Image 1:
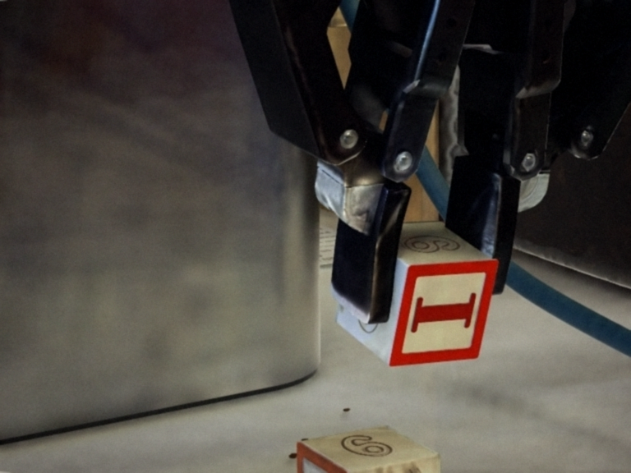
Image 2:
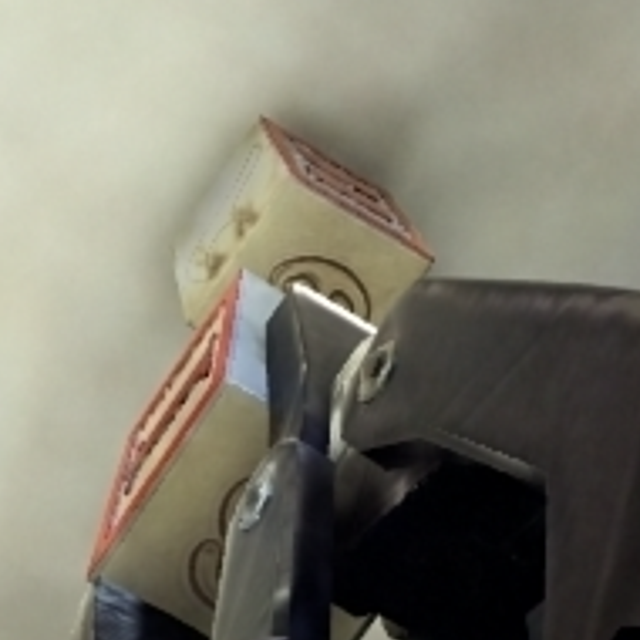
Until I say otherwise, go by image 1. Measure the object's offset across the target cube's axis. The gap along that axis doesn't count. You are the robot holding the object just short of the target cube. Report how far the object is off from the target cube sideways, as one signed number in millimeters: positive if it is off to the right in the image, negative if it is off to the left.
+10.6 mm

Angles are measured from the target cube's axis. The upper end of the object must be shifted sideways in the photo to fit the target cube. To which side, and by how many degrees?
Left, 9°

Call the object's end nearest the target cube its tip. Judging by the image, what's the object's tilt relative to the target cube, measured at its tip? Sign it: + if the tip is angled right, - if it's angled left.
-9°

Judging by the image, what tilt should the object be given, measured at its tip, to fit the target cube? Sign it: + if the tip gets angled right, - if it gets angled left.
9°

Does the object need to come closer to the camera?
No.

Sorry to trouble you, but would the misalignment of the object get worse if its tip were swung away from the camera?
Yes
